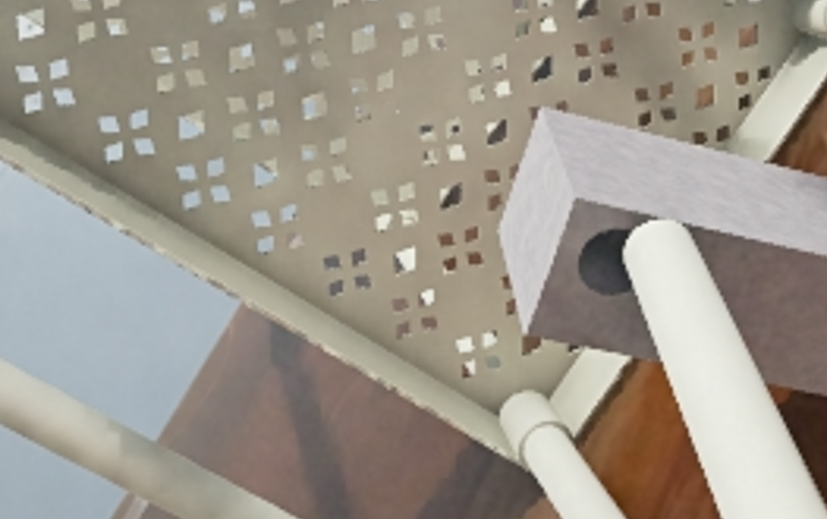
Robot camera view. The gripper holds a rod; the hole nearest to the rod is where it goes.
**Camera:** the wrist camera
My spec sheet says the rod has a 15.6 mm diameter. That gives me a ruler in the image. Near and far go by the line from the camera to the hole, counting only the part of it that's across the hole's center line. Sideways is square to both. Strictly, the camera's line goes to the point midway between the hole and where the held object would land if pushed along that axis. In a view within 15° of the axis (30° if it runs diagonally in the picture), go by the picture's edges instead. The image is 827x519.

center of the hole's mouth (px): (614, 262)
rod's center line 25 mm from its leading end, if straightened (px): (686, 310)
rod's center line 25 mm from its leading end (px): (684, 309)
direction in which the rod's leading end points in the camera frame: [-0.17, -0.32, 0.93]
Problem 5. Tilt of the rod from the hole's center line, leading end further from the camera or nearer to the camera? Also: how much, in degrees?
further, 1°
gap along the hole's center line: 0.67 cm
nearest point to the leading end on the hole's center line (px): (620, 276)
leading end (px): (658, 251)
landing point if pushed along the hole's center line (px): (652, 236)
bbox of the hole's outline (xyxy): [577, 228, 651, 295]
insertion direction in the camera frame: [-0.19, -0.33, 0.93]
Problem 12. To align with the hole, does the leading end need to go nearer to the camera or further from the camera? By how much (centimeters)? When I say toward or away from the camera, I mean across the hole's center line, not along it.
further, 0.21 cm
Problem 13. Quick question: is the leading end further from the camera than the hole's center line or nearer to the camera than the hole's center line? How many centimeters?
nearer, 0.21 cm
